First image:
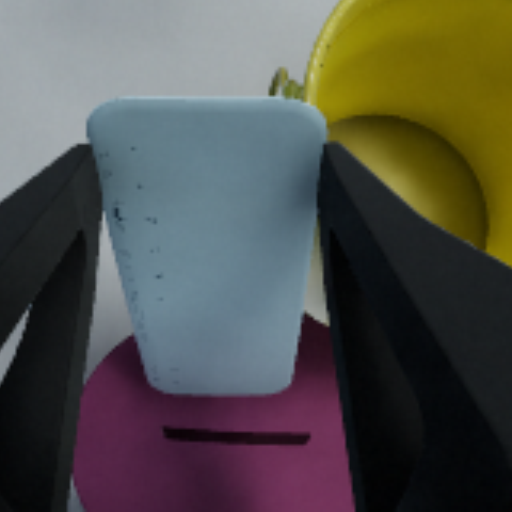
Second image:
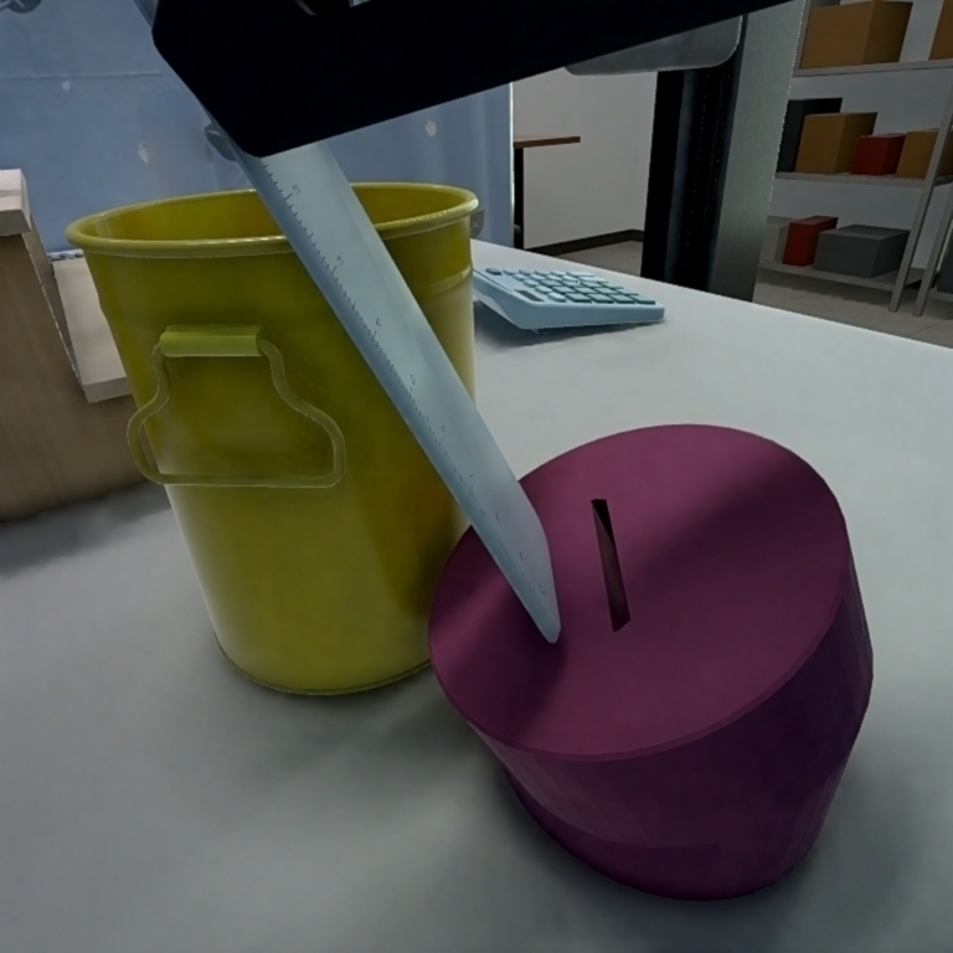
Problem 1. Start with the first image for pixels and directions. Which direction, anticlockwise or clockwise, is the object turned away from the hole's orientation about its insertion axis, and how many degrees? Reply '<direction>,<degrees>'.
anticlockwise,4
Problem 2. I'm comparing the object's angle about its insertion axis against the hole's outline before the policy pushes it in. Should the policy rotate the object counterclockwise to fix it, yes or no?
No.
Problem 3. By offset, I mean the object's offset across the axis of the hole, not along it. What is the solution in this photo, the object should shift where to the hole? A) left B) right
B
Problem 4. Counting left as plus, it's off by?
3 mm
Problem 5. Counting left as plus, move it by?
-3 mm
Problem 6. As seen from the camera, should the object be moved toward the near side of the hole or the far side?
near
